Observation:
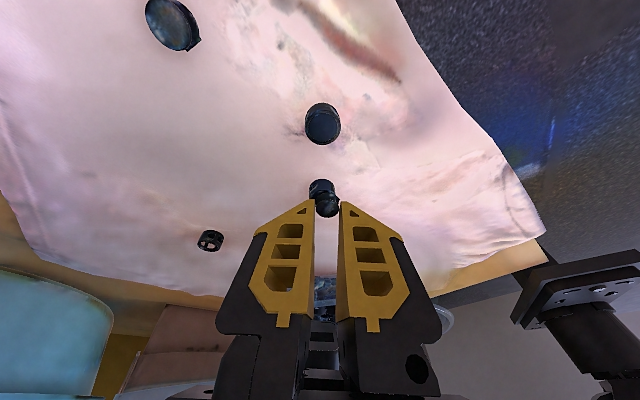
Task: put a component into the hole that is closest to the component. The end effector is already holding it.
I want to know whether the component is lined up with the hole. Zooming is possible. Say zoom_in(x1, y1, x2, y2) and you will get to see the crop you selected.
zoom_in(270, 150, 370, 250)
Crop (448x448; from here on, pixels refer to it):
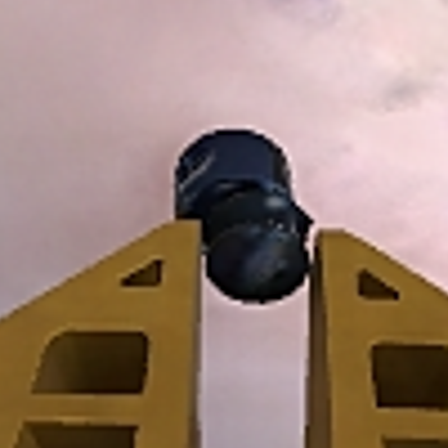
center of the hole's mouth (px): [234, 221]
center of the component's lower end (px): [257, 228]
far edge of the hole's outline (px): [237, 255]
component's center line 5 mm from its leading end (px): [257, 254]
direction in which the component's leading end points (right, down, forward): [0.03, -0.66, 0.75]
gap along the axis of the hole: 3.2 mm
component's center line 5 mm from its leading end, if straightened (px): [259, 256]
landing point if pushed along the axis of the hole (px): [256, 212]
